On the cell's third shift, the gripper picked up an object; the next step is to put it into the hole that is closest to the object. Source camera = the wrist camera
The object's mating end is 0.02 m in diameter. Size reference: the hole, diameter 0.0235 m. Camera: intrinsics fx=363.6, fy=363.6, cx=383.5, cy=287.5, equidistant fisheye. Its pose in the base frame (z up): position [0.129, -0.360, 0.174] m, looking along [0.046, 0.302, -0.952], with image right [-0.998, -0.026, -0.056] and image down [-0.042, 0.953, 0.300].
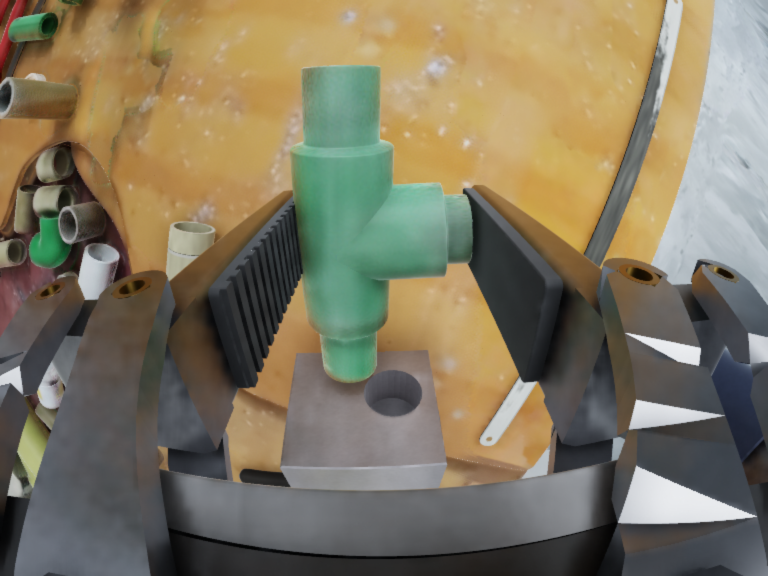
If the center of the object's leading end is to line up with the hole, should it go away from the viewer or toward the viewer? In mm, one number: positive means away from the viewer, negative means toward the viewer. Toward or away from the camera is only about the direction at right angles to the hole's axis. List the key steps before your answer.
Leading end at (350, 364), hole at (393, 392)
Gap along the axis ≈ 16.2 mm
Pushed straight in, it lands at (352, 389)
Its miss has a component of 3.7 px away from the viewer
Scale that way ≈ 1.98 px/mm
Offset = 3.7 / 1.98 = 1.9 mm
Answer: -1.9
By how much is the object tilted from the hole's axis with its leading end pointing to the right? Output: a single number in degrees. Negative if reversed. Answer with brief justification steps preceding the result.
Leading end at (350, 364)
50 mm back along its center line: (342, 243)
If it were straight, that would be at (340, 249)
The difference has a component of 1.6 px to the right
At about 3.44 px/mm, that's 1.6 / 3.44 = 0.5 mm
Its back end leans asin(0.5 / 50) = 1° that way, so its leading end points to the left
Answer: -1
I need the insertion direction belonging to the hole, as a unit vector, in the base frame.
[0.00, 0.94, -0.35]
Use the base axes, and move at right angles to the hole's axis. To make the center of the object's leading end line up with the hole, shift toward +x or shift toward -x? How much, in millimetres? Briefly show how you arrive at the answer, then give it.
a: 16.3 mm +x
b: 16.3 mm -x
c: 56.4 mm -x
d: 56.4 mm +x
Move to the right ≈ 16.3 mm, along [-0.99, -0.04, -0.10]
Move away from the viewer ≈ -1.9 mm, along [0.11, -0.34, -0.93]
x: 16.3 × -0.99 + -1.9 × 0.11 = -16.3 mm
Answer: b
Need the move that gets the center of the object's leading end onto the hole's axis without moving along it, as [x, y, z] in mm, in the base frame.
[-16.4, 0.1, 0.1]
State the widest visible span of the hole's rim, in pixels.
58
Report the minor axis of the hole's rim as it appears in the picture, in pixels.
46
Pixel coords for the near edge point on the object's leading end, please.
(349, 384)
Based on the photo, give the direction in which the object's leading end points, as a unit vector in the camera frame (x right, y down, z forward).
[-0.01, 0.83, 0.56]
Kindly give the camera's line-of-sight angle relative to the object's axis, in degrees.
44
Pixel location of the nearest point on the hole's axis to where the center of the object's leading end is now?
(394, 366)
